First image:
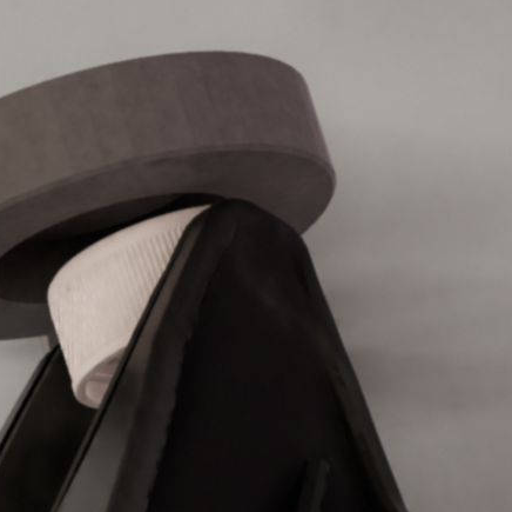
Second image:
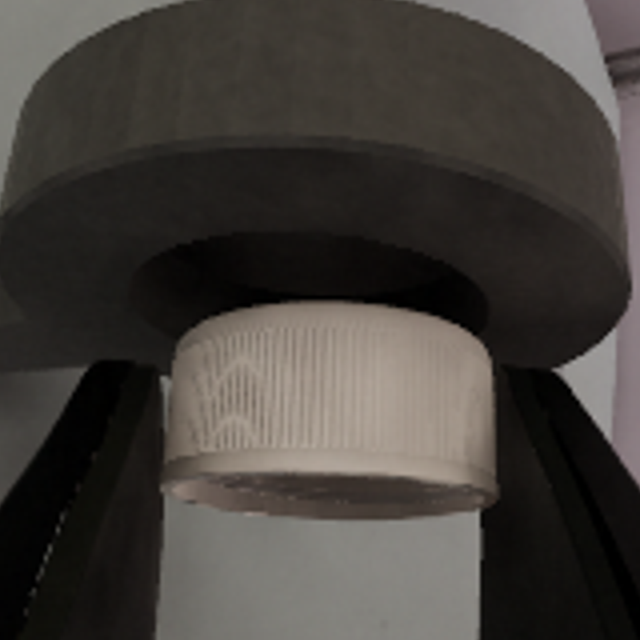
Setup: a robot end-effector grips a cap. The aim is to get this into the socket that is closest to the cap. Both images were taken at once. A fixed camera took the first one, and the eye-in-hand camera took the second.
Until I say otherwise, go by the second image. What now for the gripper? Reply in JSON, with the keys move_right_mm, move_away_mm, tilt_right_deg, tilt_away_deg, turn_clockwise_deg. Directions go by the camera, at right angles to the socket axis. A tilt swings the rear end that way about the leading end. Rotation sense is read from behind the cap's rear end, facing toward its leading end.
{"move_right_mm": -2.5, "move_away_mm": -4.4, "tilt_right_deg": -2, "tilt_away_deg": -2, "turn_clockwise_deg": 0}
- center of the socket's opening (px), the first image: (113, 249)
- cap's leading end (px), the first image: (158, 253)
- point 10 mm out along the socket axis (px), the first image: (135, 324)
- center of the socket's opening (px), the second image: (308, 312)
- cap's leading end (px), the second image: (333, 350)
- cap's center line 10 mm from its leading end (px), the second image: (329, 456)
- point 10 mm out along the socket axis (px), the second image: (300, 421)
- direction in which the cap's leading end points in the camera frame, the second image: [0.06, -0.96, 0.28]
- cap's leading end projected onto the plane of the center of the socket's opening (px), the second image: (334, 331)
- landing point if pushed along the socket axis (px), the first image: (154, 238)
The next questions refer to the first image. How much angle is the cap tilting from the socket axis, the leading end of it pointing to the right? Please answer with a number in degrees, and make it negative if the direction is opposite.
-2.4
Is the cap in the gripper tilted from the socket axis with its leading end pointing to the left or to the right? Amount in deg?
2.4° left
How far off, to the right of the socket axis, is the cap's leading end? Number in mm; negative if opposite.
5.1
